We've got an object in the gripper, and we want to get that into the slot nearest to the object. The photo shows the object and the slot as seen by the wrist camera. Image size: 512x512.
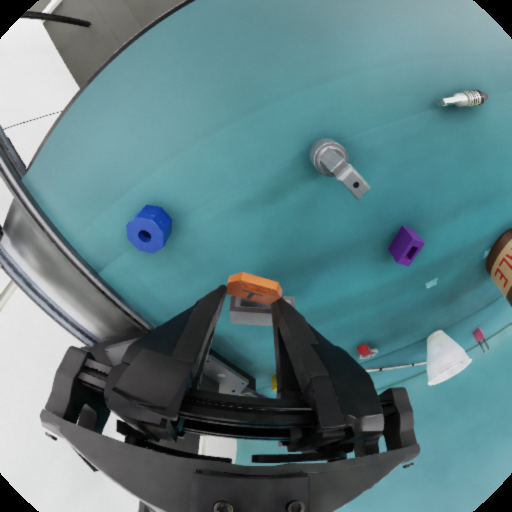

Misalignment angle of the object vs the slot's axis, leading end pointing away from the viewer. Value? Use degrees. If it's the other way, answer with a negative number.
7
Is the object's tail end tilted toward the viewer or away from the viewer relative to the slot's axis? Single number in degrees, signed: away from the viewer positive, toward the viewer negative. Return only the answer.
-7
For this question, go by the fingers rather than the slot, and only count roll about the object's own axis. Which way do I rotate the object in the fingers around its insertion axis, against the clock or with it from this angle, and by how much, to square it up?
Against the clock, 7°
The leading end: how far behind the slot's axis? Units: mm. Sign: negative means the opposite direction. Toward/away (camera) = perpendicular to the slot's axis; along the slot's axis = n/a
1
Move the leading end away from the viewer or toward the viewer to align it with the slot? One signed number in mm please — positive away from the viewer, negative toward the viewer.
-1
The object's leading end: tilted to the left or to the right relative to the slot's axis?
left
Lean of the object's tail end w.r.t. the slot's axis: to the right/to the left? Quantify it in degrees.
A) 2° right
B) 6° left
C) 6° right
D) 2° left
C
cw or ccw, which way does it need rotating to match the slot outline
ccw
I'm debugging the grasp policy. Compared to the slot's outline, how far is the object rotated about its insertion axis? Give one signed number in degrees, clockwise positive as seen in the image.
11°
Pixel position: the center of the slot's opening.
(263, 303)
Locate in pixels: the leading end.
(247, 296)
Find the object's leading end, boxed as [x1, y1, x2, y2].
[225, 287, 269, 305]
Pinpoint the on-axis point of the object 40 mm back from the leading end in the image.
(257, 284)
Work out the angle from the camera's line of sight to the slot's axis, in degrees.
17°
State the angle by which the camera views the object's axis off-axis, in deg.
11°
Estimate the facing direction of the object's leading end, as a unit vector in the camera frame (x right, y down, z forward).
[-0.15, 0.32, 0.93]
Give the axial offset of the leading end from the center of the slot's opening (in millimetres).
5 mm
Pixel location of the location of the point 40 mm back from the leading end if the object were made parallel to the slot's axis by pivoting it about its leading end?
(251, 273)
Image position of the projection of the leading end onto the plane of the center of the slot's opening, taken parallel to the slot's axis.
(247, 298)
